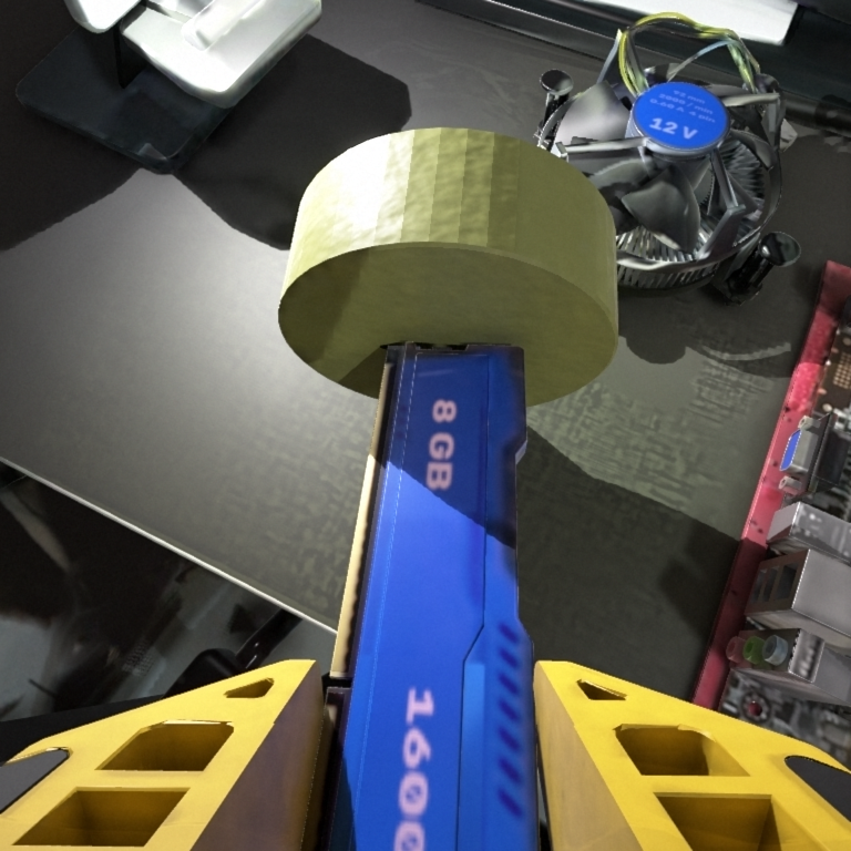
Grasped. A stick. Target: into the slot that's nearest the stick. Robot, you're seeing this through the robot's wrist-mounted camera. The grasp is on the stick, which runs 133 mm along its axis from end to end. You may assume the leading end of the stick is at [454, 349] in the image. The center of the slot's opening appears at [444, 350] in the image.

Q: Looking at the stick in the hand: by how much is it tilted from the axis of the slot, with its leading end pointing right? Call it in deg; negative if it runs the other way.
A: 0
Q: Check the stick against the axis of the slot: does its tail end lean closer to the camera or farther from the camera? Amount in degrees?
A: 18° closer
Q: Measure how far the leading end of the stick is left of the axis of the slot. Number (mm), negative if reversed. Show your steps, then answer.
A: Leading end at [454, 349], slot at [444, 350]
Gap along the axis ≈ 2.5 mm
Pushed straight in, it lands at [455, 340]
Its miss has a component of 9.3 px right
Scale that way ≈ 3.97 px/mm
Offset = 9.3 / 3.97 = 2.3 mm
Final answer: -2.3
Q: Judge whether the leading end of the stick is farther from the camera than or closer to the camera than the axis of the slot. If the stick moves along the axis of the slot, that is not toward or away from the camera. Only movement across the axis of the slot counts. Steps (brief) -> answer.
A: Leading end at [454, 349], slot at [444, 350]
Gap along the axis ≈ 2.5 mm
Pushed straight in, it lands at [455, 340]
Its miss has a component of 11.1 px closer to the camera
Scale that way ≈ 1.91 px/mm
Offset = 11.1 / 1.91 = 5.8 mm
Final answer: Closer
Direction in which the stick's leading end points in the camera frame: [0.08, -0.78, 0.62]
